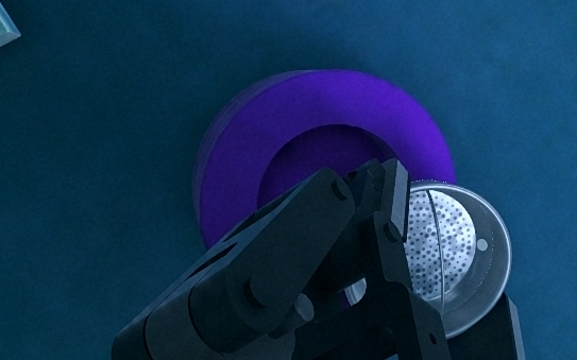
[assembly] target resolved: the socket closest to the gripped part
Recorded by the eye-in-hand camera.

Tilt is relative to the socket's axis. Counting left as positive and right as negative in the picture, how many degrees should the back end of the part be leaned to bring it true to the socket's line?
-8°
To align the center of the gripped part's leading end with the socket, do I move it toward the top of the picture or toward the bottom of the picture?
up
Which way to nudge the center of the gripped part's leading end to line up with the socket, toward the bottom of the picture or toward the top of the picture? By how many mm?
up, 10.5 mm
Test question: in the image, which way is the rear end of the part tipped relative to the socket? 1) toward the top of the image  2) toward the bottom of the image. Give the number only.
2
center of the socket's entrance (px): (336, 202)
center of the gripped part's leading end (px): (417, 246)
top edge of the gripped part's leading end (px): (420, 182)
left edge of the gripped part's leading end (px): (351, 247)
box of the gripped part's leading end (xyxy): [351, 182, 481, 306]
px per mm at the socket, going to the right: 2.9
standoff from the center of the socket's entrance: 25.1 mm
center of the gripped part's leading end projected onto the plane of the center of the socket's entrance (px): (391, 228)
